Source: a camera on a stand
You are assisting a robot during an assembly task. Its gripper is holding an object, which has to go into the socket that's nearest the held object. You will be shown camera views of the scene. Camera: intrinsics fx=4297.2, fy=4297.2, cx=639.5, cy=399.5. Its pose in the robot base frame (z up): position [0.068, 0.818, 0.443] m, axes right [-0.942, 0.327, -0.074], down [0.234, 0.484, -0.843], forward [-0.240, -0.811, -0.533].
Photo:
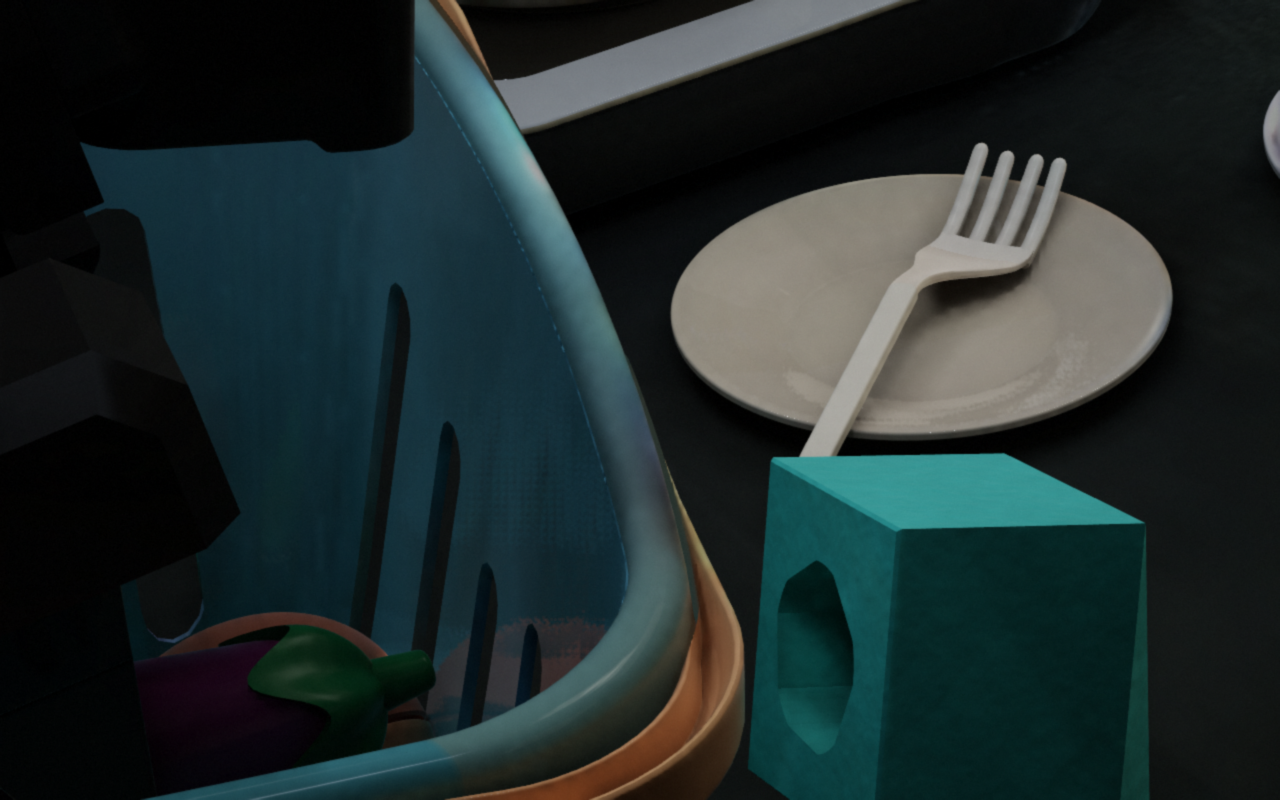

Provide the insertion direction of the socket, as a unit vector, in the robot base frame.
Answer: [-0.97, 0.00, -0.26]
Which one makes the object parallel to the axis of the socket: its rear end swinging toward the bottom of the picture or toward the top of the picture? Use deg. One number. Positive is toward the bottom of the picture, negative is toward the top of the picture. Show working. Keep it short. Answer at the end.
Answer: Leading end at (431, 667)
30 mm back along its center line: (242, 734)
If it were straight, that would be at (236, 673)
The difference has a component of 60.4 px toward the bottom of the picture
At about 6.82 px/mm, that's 60.4 / 6.82 = 8.9 mm
Its rear end leans asin(8.9 / 30) = 17° that way, so its leading end points toward the top of the picture
Final answer: -17
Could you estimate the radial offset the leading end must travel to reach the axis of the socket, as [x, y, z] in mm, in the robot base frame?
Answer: [0.1, 0.2, -0.4]
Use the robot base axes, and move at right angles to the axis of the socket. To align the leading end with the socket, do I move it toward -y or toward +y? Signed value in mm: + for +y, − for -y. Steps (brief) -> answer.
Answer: Move toward the bottom of the picture ≈ 0.5 mm, along [0.22, 0.54, -0.81]
Move further from the camera ≈ 0.1 mm, along [0.14, -0.84, -0.53]
y: 0.5 × 0.54 + 0.1 × -0.84 = 0.2 mm
Final answer: 0.2
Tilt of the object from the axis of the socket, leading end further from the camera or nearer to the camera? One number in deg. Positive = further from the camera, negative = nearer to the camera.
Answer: -7
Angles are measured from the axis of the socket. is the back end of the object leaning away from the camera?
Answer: yes
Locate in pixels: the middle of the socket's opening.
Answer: (813, 656)
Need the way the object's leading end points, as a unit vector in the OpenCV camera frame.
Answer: [0.91, -0.31, 0.26]
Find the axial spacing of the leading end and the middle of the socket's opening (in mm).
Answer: 62.3
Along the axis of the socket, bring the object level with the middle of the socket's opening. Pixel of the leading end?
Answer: (813, 653)
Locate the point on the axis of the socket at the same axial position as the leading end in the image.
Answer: (430, 670)
